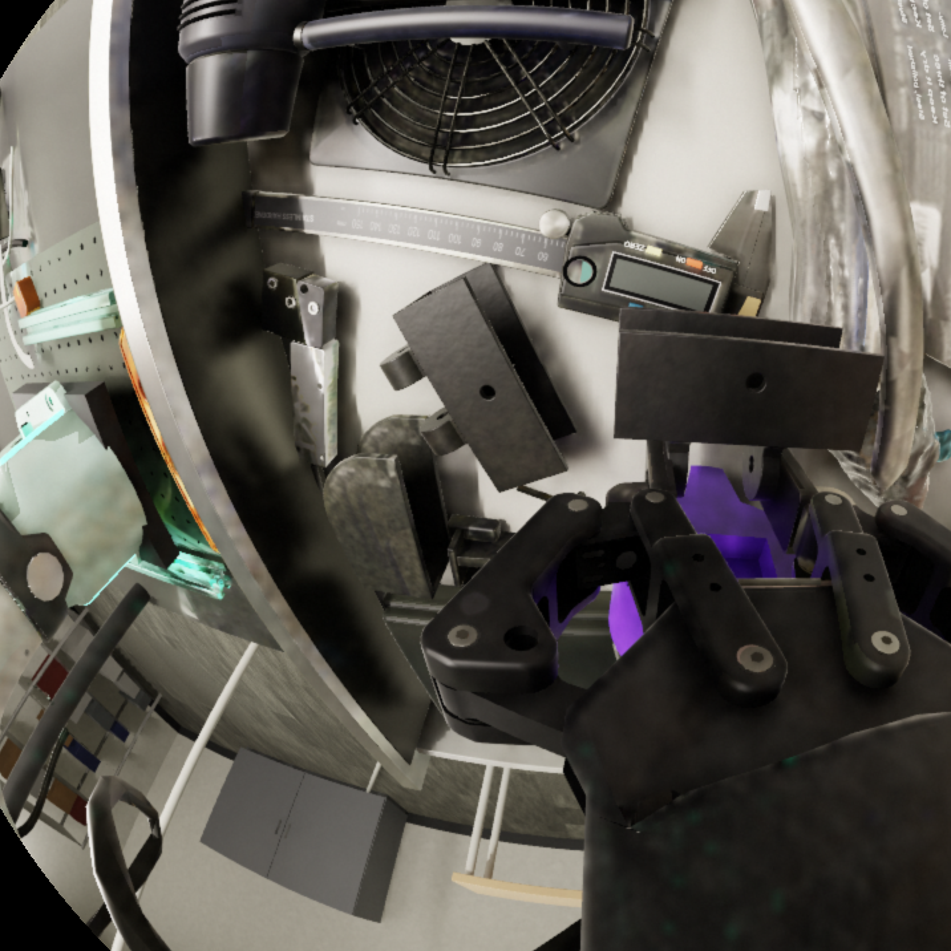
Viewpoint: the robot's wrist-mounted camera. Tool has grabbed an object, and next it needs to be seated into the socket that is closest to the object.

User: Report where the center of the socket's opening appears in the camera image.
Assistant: (723, 558)
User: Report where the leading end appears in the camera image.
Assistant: (712, 493)
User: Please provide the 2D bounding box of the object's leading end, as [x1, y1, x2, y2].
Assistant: [659, 482, 766, 504]
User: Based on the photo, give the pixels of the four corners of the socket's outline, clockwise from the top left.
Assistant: (669, 529), (766, 538), (780, 588), (671, 581)
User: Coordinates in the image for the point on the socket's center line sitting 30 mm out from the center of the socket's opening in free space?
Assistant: (744, 490)
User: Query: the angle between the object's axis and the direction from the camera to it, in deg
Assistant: 58°
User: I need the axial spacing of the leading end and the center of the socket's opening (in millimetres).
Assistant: 20.5 mm
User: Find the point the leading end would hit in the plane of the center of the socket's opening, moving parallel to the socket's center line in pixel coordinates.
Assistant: (700, 537)
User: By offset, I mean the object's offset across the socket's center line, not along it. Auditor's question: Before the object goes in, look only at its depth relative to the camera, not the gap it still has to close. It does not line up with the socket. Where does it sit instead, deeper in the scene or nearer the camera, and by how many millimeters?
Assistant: Deeper in the scene, 7.5 mm
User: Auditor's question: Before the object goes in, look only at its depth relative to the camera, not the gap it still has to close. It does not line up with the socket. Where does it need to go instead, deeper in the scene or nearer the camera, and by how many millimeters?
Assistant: Nearer the camera, 7.5 mm
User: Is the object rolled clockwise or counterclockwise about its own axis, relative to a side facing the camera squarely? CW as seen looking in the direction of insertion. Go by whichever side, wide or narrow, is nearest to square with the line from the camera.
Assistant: counterclockwise
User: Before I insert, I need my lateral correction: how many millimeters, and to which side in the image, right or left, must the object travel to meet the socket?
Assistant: 9.8 mm, right
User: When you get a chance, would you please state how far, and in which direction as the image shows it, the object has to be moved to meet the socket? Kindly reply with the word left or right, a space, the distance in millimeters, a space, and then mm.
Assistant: right 9.8 mm
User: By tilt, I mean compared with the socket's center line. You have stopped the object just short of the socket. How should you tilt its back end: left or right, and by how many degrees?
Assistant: Right, 4°
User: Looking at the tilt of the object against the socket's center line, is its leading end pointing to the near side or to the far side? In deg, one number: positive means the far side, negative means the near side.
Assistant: -3
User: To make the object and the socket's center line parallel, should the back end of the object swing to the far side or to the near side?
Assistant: near side
